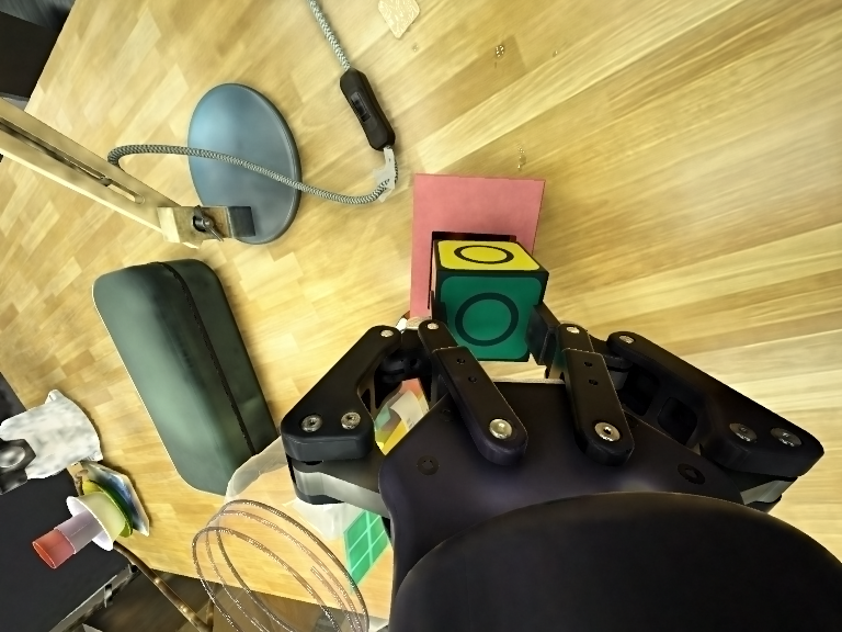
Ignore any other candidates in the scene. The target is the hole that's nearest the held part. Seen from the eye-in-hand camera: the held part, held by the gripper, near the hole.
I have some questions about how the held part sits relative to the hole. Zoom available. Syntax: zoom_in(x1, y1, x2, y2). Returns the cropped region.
zoom_in(370, 200, 560, 390)
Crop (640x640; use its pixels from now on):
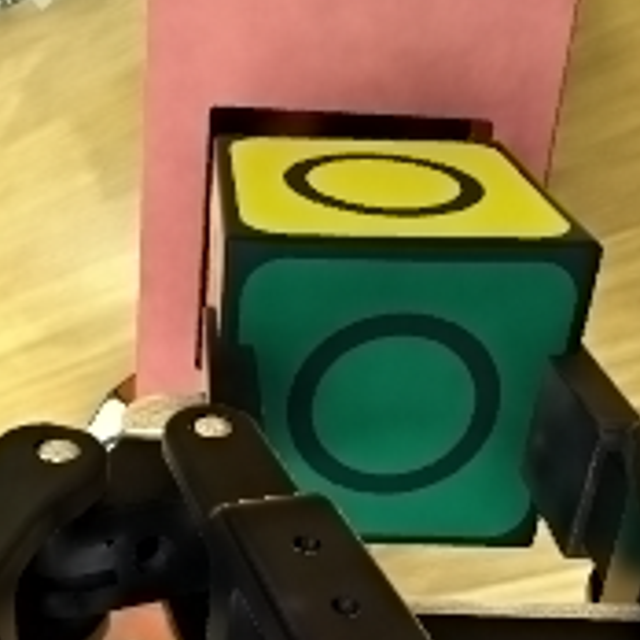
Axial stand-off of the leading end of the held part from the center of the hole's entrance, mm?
Can't tell exactly when looking along the axis: about 0 to 21 mm. A side view would settle it.
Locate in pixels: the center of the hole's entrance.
(336, 252)
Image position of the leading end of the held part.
(343, 270)
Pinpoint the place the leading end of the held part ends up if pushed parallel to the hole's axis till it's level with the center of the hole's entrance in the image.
(341, 263)
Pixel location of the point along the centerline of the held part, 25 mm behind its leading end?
(362, 324)
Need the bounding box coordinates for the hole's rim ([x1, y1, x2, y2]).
[194, 105, 495, 387]
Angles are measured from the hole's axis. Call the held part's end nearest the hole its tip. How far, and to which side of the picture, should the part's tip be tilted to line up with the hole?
3° to the right
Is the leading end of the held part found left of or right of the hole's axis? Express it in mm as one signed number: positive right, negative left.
1.1
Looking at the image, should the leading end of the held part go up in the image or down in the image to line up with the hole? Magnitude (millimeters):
2.3 mm up
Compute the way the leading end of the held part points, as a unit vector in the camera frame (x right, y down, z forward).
[0.01, -0.48, 0.88]
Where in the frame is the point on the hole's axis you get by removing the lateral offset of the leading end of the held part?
(339, 259)
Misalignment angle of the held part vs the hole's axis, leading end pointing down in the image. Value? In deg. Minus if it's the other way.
-7
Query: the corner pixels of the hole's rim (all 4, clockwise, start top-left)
(209, 105), (495, 120), (454, 387), (194, 370)
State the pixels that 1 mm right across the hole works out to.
5.0
